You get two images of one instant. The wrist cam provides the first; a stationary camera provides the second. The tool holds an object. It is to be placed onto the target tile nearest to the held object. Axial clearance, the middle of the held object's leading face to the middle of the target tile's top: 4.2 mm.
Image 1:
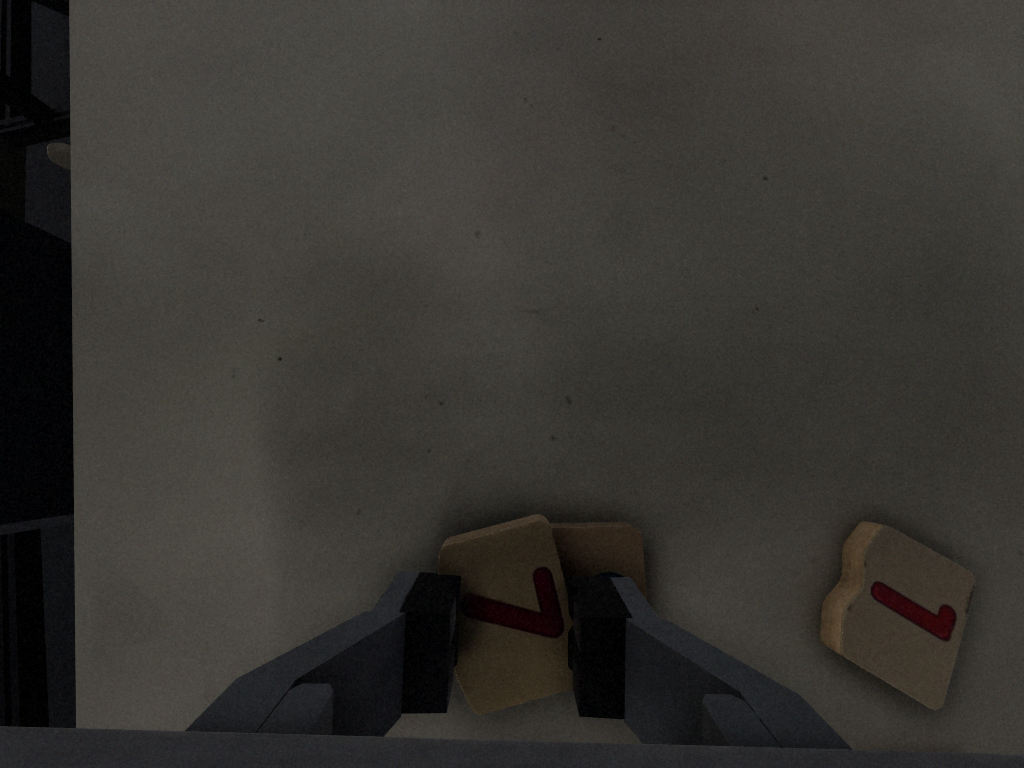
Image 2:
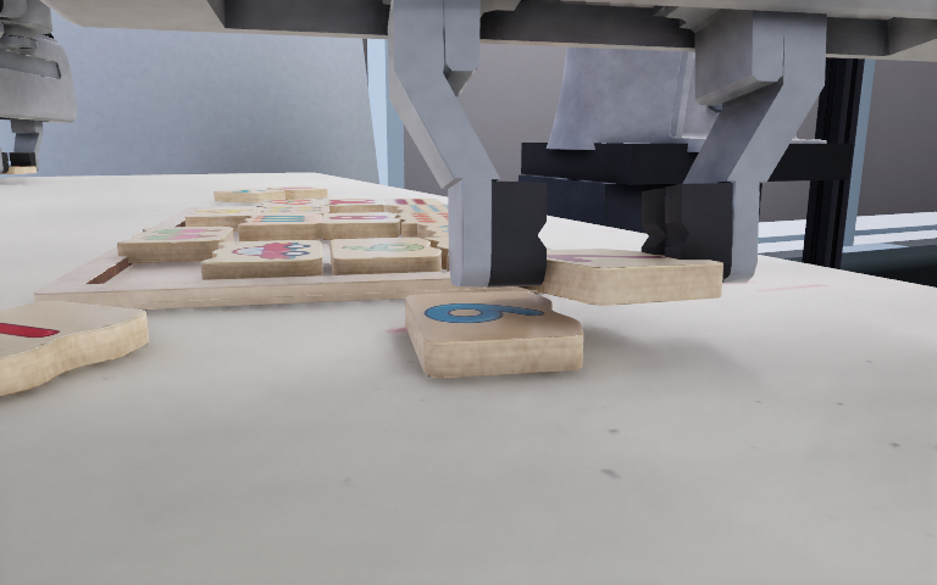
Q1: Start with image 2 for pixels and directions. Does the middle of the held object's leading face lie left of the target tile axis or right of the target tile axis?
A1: Right

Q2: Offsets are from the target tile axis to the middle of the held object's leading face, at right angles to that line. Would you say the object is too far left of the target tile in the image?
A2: No

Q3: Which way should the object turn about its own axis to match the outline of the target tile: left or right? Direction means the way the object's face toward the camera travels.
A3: Left

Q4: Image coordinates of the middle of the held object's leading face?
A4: (604, 288)

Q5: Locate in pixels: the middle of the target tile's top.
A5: (489, 312)

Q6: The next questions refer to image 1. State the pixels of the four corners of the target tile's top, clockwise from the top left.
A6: (534, 527), (642, 525), (654, 684), (537, 687)

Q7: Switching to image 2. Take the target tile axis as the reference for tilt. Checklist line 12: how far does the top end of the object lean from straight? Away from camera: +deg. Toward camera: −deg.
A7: 5°

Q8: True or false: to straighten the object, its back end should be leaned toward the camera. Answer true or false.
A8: true

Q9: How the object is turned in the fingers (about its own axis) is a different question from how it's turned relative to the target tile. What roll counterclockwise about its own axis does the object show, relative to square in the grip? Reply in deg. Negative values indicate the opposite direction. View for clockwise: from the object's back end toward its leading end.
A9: 16

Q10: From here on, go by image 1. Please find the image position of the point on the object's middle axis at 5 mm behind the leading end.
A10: (507, 613)

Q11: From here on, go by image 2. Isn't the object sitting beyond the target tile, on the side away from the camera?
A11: Yes

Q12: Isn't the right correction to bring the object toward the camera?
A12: Yes

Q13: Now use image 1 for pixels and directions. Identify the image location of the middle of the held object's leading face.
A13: (508, 601)

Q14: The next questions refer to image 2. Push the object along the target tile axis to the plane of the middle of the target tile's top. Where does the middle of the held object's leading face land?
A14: (603, 310)

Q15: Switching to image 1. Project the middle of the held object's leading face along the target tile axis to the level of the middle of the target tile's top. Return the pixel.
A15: (507, 594)

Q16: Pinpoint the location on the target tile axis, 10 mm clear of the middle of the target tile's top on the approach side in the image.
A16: (604, 623)

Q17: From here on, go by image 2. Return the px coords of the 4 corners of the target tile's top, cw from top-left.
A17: (402, 294), (536, 289), (598, 334), (425, 343)

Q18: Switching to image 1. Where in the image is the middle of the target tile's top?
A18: (592, 602)

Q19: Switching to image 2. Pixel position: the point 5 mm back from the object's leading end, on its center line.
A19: (605, 261)

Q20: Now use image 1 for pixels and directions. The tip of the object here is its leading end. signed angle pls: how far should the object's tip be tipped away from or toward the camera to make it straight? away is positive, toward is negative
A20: +4°

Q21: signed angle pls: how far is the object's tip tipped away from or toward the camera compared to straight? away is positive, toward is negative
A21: -4°
